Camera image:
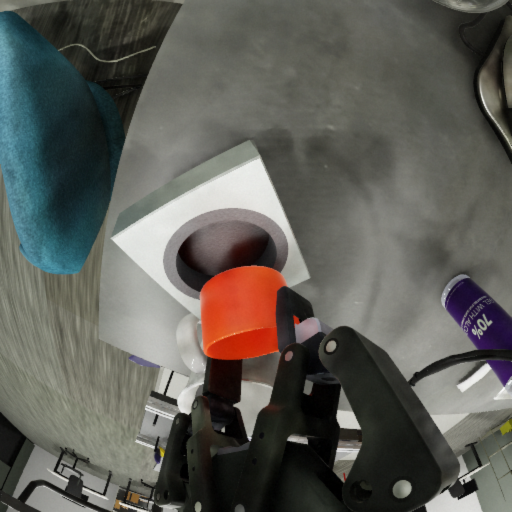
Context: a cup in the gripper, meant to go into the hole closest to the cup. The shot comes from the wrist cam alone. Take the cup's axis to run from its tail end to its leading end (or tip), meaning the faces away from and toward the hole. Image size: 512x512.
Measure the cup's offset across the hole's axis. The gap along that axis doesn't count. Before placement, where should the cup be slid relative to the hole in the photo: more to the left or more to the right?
It should be slid more to the left.
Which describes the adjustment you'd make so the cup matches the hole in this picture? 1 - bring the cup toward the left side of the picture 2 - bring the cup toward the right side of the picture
1
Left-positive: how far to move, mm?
5.3 mm
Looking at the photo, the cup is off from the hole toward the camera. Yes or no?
No
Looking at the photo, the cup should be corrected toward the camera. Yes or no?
Yes
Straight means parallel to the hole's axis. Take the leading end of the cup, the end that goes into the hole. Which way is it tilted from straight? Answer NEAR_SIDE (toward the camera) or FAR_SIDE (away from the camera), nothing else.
NEAR_SIDE
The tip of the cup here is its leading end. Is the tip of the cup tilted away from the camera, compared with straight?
No
